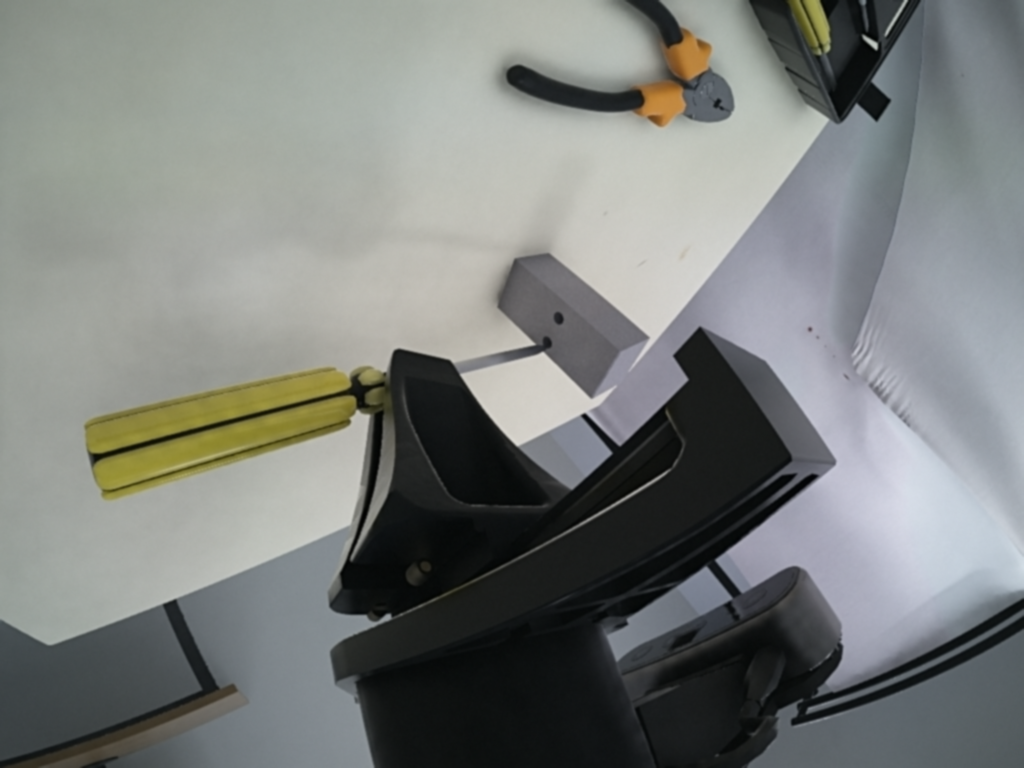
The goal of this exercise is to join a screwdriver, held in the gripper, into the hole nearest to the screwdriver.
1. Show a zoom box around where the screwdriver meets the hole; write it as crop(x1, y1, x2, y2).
crop(480, 290, 580, 390)
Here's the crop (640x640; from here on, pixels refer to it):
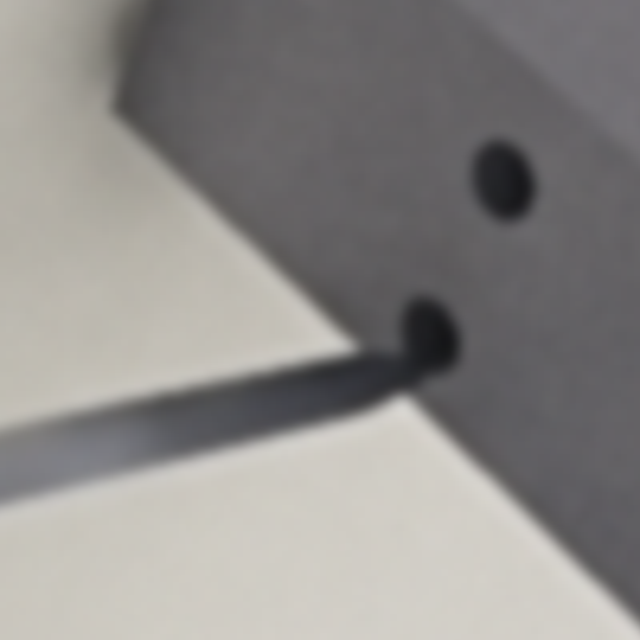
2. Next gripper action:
Tilt the screwdriver's tail end 4.2° toward the bottom of the picture and 12.7° further from the camera, pivoting on its leading end. Move the screwdriver 2.0 mm toward the top of the picture. Then guide it straight in.
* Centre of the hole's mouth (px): (430, 336)
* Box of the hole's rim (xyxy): [399, 296, 461, 376]
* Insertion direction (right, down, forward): [0.72, -0.30, 0.62]
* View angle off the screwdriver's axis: 33.1°
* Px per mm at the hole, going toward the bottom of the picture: 13.9
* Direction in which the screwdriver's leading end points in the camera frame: [0.59, -0.19, 0.78]
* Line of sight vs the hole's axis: 45.2°
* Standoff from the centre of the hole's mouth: 1.7 mm
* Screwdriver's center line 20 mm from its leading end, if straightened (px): (221, 444)
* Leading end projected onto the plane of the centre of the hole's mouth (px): (437, 363)
